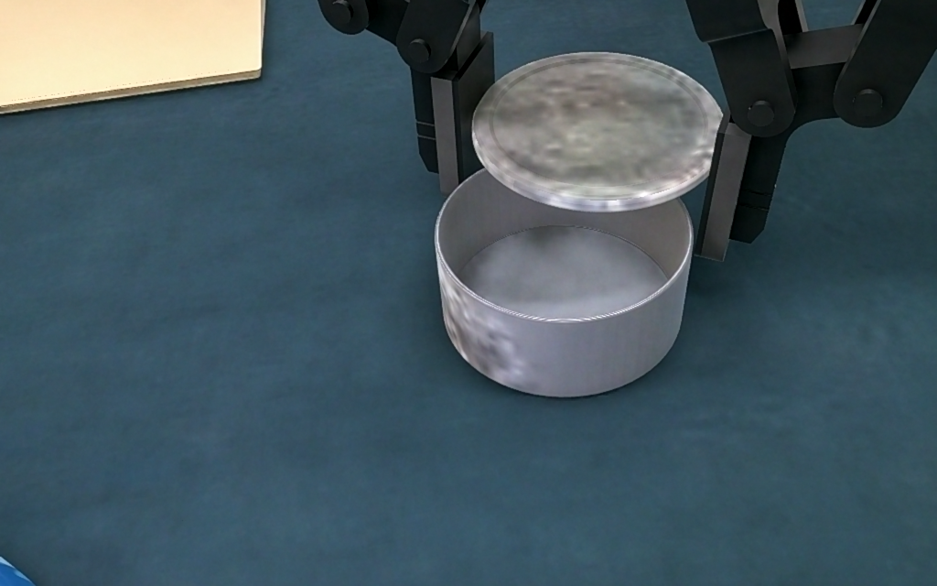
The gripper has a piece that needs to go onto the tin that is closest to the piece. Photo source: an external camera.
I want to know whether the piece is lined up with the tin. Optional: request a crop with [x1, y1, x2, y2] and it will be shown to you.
[300, 0, 770, 470]
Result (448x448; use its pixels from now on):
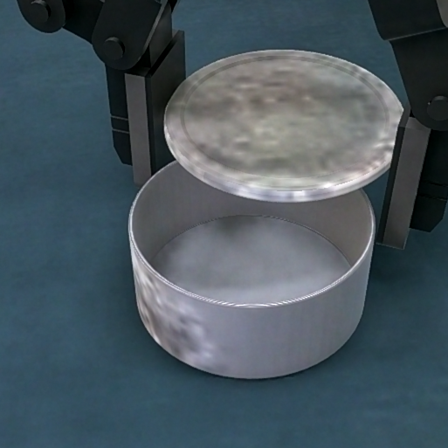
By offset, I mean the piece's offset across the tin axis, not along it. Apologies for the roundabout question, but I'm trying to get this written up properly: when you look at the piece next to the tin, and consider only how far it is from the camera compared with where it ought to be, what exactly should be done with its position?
Move it closer to the camera
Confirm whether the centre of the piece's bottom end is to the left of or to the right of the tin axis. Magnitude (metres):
0.007 m right
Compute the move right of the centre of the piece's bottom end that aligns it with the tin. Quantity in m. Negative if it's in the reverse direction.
-0.007
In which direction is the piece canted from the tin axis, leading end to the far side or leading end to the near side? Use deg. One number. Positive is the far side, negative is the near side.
1
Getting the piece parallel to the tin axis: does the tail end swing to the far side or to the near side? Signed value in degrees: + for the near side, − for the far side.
-1
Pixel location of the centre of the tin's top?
(250, 216)
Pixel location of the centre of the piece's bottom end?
(282, 124)
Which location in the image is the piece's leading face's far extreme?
(283, 58)
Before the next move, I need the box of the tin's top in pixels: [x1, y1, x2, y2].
[129, 142, 375, 305]
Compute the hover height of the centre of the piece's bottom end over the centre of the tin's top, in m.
0.008
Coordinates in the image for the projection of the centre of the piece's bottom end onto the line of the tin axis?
(250, 189)
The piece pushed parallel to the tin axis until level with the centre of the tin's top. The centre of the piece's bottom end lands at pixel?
(281, 150)
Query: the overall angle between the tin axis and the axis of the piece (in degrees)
1
